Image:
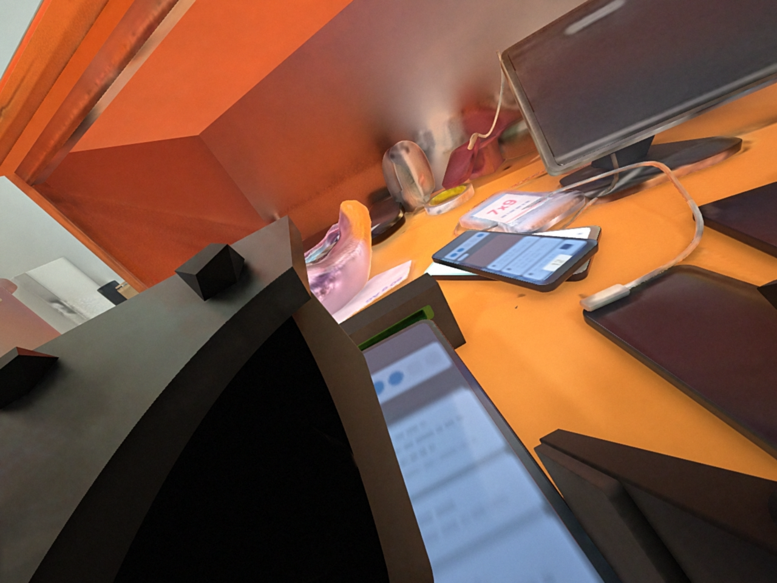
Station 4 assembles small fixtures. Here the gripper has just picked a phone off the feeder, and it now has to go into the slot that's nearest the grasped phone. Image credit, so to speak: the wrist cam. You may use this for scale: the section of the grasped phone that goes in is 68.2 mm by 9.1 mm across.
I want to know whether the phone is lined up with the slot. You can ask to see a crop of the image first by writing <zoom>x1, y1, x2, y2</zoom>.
<zoom>150, 123, 610, 583</zoom>
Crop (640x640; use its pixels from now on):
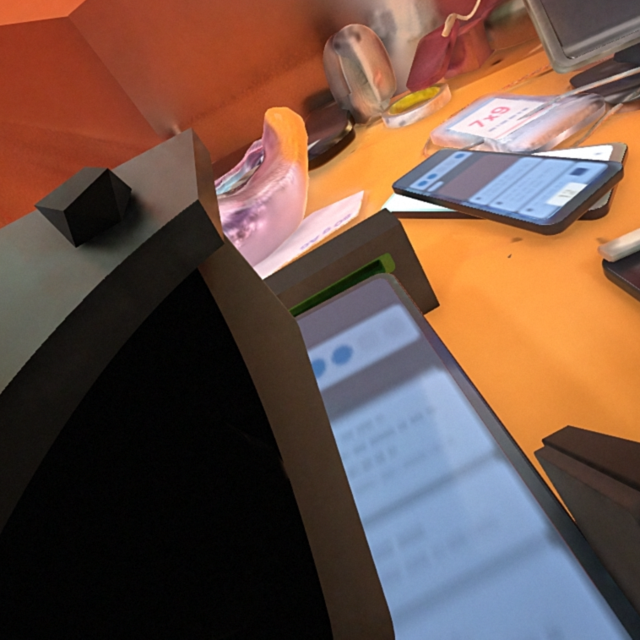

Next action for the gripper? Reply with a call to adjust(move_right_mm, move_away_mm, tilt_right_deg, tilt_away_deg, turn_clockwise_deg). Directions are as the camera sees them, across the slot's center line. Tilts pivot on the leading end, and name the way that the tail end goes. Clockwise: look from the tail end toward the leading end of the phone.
adjust(2.7, 15.8, 0, 0, -2)
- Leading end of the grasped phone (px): (326, 307)
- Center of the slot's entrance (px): (328, 297)
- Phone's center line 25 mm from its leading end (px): (338, 343)
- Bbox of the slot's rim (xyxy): [268, 258, 387, 336]
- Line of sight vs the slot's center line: 35.8 deg
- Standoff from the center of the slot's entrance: 28.6 mm
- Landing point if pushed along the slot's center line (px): (315, 276)
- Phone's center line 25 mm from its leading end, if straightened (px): (339, 343)
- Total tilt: 0.5 deg
